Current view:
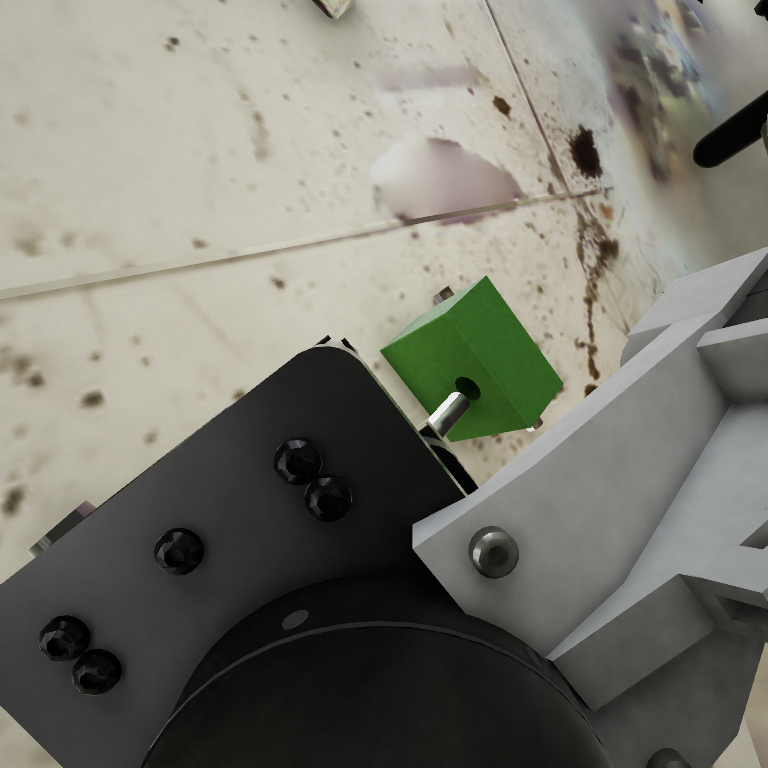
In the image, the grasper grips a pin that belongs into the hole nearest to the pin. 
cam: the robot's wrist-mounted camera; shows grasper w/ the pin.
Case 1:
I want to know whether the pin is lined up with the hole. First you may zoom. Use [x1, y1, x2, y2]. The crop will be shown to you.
[400, 350, 500, 450]
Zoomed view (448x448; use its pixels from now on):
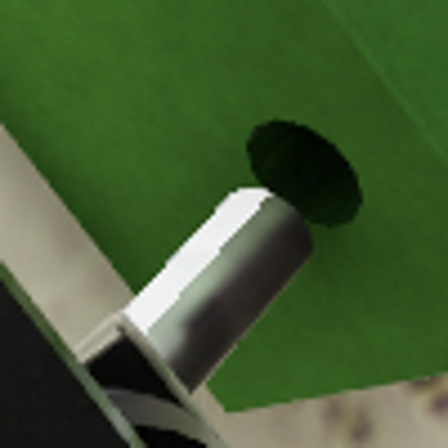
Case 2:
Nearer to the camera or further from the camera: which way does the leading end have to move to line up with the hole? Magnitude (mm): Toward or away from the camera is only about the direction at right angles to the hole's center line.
Nearer, 7.7 mm
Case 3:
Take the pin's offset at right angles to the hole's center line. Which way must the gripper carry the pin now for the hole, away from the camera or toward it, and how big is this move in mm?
Toward the camera, 7.7 mm.
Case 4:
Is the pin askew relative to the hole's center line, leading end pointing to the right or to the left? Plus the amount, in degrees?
0 degrees
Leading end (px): (269, 229)
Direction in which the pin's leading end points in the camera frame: [0.60, -0.56, 0.57]
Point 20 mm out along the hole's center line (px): (175, 317)
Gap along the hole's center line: 1.5 mm
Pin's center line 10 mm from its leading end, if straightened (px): (207, 298)
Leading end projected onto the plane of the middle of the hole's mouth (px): (278, 219)
